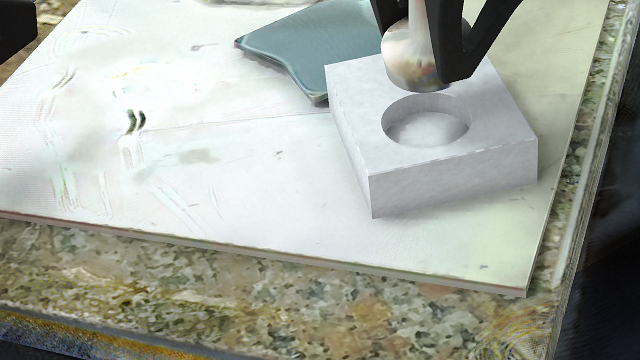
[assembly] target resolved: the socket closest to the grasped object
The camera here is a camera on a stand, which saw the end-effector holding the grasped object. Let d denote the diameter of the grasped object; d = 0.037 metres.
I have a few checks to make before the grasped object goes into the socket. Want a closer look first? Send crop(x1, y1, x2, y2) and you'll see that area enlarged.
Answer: crop(300, 0, 570, 270)
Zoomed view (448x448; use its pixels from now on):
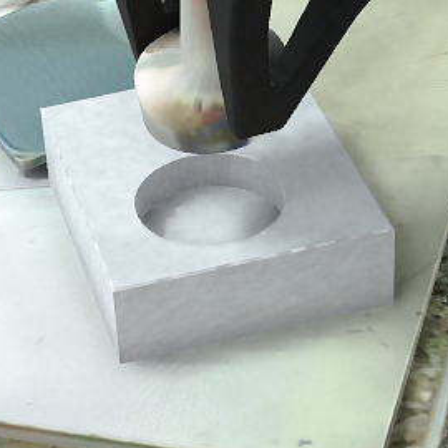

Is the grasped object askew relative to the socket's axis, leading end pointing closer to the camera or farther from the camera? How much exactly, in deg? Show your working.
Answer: If it were straight, the grasped object would be seen about 55° from end-on
It's seen about 50° from end-on
Its top leans 55 - 50 = 5° closer to the camera, so its leading end points farther from the camera
Final answer: Farther, 5 degrees

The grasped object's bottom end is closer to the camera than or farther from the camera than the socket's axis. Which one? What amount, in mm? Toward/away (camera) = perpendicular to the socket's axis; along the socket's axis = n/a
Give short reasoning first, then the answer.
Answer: Leading end at [217, 105], socket at [209, 198]
Gap along the axis ≈ 27.0 mm
Pushed straight in, it lands at [222, 192]
Its miss has a component of 5.4 px farther from the camera
Scale that way ≈ 2.39 px/mm
Offset = 5.4 / 2.39 = 2.3 mm
Final answer: Farther, 2.3 mm

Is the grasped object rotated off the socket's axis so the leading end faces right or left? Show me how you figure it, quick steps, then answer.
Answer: Leading end at [217, 105]
30 mm back along its center line: [197, 9]
If it were straight, that would be at [211, 0]
The difference has a component of 14.4 px left
At about 4.26 px/mm, that's 14.4 / 4.26 = 3.4 mm
Its top leans asin(3.4 / 30) = 7° that way, so its leading end points right
Final answer: Right

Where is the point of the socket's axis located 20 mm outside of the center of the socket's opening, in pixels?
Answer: [206, 134]

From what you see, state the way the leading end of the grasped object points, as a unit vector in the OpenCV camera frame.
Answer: [0.22, 0.68, 0.70]
